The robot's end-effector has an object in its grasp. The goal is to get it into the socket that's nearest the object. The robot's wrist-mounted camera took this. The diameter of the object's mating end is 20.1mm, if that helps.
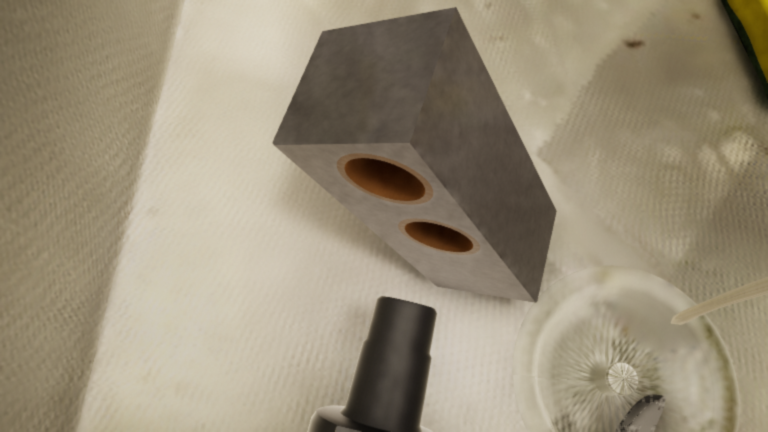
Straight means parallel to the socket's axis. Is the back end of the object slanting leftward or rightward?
It slants rightward.
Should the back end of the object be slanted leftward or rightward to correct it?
It should be slanted leftward.
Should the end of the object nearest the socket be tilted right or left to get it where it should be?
right
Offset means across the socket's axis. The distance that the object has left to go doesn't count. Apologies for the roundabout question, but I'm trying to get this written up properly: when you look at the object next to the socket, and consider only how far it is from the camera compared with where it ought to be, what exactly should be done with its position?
Move it farther from the camera
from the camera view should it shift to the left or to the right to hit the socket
to the right
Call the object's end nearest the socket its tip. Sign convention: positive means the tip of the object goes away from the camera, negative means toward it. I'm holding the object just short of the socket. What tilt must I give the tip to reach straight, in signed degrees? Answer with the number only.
8
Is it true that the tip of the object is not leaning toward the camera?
No
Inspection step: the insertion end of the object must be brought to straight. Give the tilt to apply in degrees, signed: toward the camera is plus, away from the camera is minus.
-8°
